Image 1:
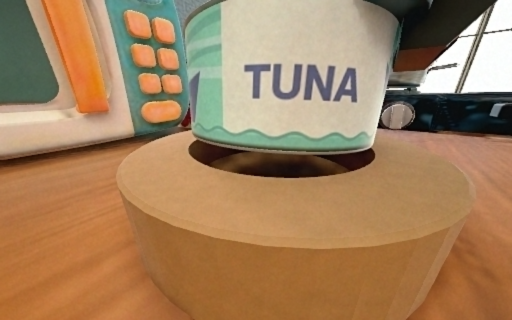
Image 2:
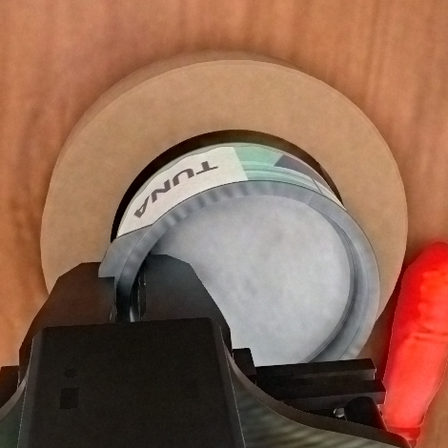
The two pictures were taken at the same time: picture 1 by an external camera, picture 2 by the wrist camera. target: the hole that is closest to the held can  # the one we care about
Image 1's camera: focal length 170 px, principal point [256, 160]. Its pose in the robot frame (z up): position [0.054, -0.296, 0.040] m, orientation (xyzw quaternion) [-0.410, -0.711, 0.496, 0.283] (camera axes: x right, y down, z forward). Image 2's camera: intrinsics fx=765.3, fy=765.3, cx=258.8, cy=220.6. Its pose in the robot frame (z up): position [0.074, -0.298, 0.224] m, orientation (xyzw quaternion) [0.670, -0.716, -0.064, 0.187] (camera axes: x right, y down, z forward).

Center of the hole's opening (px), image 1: [276, 141]
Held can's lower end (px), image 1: [277, 135]
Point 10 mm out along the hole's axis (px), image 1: [277, 116]
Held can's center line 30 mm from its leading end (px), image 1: [282, 52]
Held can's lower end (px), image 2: [231, 250]
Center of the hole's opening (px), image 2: [232, 247]
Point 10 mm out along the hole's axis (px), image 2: [237, 260]
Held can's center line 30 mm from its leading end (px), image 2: [250, 302]
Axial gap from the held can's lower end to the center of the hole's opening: 2 mm
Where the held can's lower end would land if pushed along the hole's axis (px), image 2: [230, 247]
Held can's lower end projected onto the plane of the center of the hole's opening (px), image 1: [277, 141]

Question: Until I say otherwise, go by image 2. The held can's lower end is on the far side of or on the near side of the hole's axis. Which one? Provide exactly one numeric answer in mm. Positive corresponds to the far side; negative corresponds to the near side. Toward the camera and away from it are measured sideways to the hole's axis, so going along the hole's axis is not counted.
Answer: 0

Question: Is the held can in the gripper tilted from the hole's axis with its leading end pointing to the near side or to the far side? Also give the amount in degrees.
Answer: Near side, 3 degrees

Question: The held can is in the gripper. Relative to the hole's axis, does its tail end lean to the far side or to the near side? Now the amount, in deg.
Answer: Far side, 3 degrees

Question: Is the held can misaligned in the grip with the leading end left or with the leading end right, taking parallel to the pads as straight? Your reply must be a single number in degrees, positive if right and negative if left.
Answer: -1
